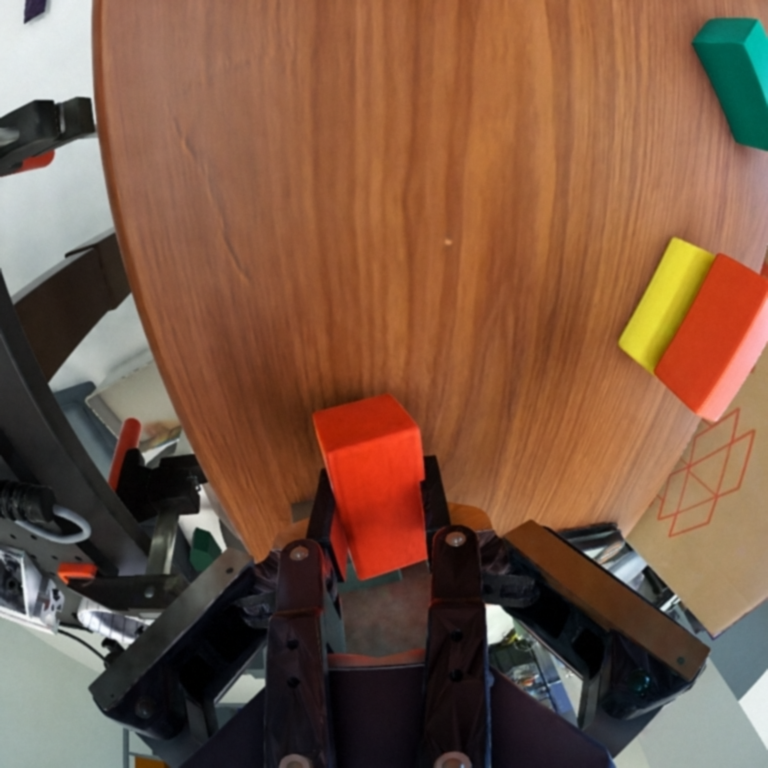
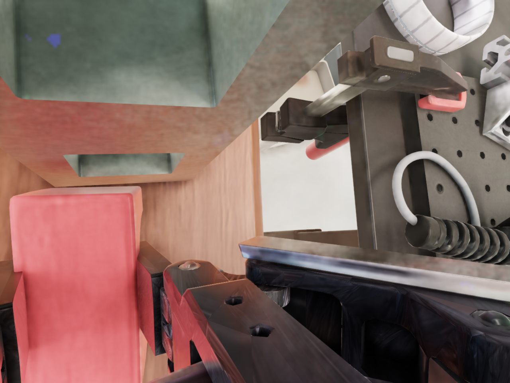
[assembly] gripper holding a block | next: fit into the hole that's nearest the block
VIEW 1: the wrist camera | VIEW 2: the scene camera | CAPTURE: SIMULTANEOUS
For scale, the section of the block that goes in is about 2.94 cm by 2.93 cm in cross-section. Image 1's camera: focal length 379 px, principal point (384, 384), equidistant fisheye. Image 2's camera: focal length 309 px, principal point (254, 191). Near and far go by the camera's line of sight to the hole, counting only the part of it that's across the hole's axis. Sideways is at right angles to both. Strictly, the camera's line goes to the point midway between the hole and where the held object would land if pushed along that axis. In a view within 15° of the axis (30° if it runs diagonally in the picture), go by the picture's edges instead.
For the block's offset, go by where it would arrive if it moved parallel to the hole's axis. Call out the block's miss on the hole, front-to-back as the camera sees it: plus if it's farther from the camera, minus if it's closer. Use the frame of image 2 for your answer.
-1.9 mm

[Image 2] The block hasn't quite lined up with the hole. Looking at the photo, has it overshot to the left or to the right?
It has overshot to the left.

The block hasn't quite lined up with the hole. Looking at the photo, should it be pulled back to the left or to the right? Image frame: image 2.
It should be pulled back to the right.

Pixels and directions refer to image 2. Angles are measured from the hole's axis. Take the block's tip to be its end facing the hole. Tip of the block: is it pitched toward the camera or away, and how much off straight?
Toward, 12.6°

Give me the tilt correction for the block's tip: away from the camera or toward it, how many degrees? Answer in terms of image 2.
Away from the camera, 12.6°

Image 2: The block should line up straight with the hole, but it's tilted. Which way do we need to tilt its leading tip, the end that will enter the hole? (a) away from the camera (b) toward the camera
a
